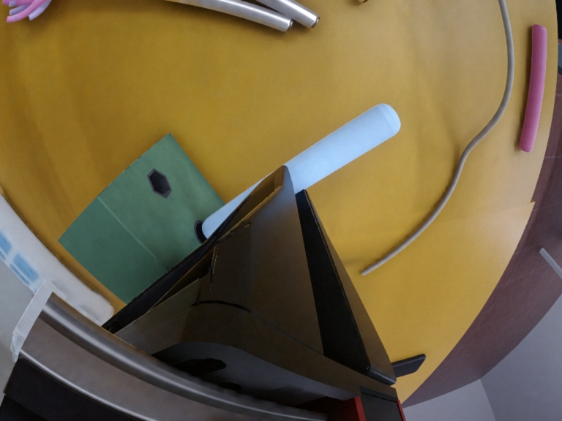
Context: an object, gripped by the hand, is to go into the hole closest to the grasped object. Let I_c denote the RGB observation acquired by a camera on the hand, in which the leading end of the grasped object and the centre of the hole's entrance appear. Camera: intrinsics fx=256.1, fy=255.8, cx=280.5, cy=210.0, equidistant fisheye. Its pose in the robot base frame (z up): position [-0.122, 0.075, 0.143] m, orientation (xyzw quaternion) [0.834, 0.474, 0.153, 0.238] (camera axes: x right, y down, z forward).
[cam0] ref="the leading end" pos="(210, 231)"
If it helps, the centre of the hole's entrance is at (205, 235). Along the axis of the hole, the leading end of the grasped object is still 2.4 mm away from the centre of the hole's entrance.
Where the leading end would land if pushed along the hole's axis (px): (206, 233)
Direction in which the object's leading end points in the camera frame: [-0.78, 0.47, 0.41]
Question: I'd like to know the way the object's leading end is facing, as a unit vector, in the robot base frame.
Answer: [0.14, -0.98, -0.11]
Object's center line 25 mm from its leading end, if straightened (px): (249, 210)
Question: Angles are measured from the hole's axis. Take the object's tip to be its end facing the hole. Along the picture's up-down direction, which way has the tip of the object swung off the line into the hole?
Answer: Downward
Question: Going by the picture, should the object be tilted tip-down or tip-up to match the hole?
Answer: tip-up
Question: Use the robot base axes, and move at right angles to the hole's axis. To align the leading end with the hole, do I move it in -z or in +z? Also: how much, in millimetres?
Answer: 1.9 mm +z
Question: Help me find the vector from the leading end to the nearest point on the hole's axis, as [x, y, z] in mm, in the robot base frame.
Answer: [-0.5, 0.0, 1.9]
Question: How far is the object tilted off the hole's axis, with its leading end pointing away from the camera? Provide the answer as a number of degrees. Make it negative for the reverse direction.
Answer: 9.3
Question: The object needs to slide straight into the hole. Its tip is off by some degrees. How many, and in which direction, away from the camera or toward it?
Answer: 9.3 degrees, away from the camera.
